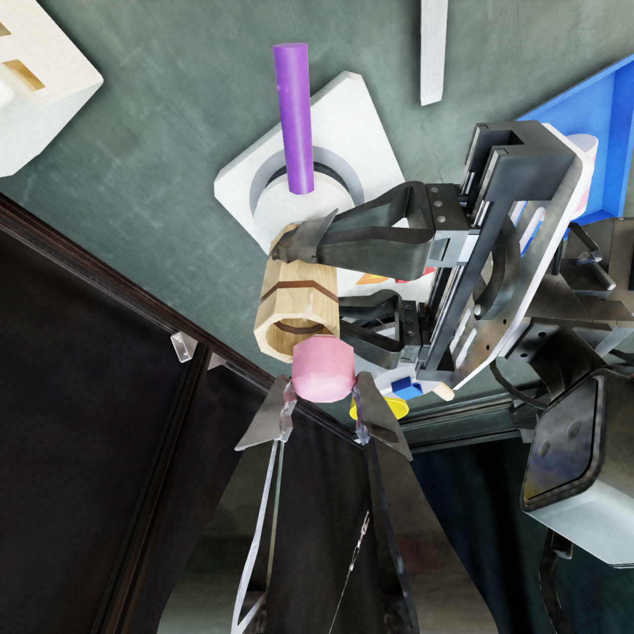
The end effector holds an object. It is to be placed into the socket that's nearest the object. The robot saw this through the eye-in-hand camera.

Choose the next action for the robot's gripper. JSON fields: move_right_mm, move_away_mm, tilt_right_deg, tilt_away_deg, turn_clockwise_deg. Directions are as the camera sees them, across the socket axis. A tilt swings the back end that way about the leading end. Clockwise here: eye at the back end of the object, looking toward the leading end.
{"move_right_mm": -12.4, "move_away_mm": 6.7, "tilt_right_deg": 0, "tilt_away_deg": -6, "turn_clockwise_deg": 0}
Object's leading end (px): (323, 344)
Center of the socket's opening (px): (297, 341)
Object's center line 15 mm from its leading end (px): (323, 373)
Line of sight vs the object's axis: 60.3 deg
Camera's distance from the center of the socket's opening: 14.7 cm
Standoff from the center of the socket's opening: 6.3 mm
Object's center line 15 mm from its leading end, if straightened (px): (323, 372)
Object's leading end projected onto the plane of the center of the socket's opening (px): (323, 333)
